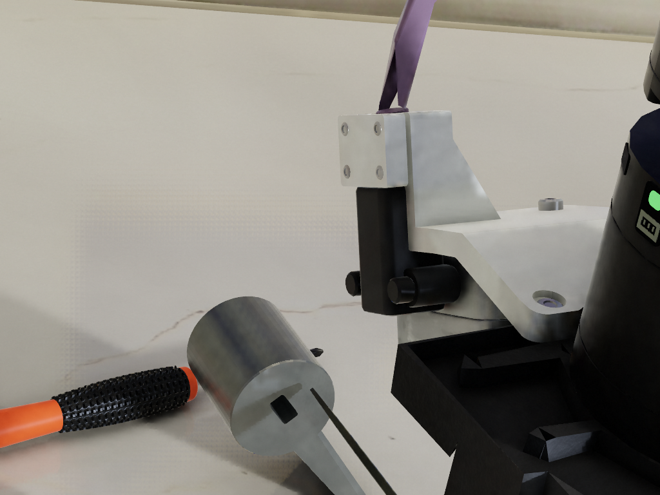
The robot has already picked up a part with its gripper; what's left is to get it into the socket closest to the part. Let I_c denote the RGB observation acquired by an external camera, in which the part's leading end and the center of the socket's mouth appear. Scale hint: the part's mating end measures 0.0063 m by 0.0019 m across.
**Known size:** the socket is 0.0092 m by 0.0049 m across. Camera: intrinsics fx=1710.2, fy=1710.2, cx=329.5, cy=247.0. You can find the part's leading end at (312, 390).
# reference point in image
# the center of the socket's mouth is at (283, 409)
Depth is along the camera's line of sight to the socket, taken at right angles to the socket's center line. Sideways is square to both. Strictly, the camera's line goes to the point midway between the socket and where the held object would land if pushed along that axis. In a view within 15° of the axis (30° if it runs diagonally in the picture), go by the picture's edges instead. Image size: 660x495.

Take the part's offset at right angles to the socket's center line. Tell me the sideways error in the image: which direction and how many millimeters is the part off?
Right, 9 mm
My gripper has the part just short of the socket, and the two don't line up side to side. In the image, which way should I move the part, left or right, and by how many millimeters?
Left, 9 mm
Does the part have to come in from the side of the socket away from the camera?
No
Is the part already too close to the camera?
Yes
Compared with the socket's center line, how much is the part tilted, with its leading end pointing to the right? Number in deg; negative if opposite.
-1
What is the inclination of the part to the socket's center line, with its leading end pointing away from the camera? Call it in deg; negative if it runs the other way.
-3
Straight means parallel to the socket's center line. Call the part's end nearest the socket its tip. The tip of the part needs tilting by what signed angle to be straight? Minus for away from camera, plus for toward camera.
-3°
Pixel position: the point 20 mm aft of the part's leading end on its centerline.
(344, 432)
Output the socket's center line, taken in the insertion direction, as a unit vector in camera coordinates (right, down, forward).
[-0.40, -0.46, 0.79]
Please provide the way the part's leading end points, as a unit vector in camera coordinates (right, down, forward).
[-0.42, -0.49, 0.76]
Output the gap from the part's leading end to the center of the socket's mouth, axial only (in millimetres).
4
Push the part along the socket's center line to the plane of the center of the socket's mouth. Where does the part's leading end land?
(306, 382)
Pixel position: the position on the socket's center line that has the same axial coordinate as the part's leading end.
(289, 417)
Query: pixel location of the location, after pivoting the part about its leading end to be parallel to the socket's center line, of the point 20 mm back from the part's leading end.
(342, 431)
